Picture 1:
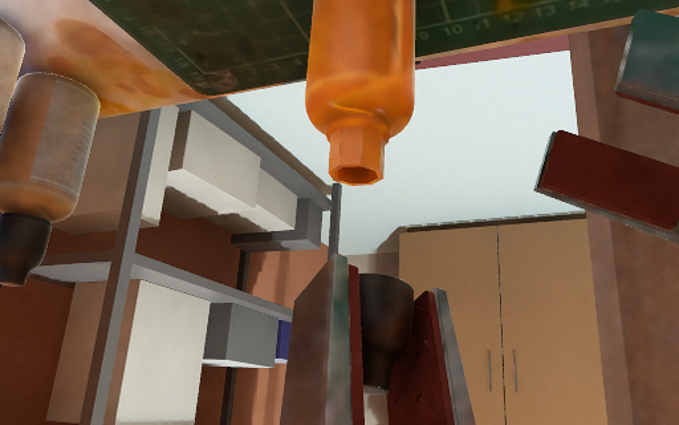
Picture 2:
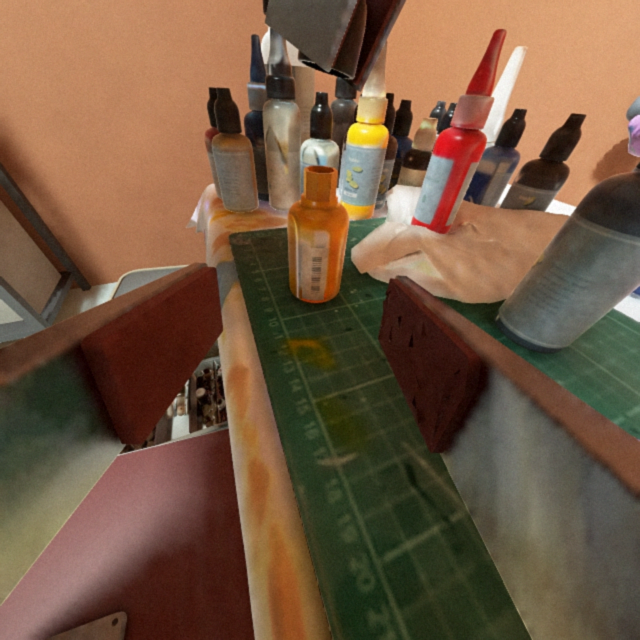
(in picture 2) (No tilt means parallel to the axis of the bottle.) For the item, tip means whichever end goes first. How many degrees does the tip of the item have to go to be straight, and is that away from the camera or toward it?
4°, away from the camera
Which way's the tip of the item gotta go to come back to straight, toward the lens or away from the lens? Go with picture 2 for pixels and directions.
Away
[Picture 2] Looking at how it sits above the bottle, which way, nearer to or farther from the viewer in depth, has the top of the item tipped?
Away from the viewer
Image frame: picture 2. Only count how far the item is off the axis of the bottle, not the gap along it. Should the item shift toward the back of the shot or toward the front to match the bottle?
Toward the back
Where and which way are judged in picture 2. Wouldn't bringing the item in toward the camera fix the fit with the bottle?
No
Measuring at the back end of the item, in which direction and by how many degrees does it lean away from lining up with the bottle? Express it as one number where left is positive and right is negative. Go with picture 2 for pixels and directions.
-10°
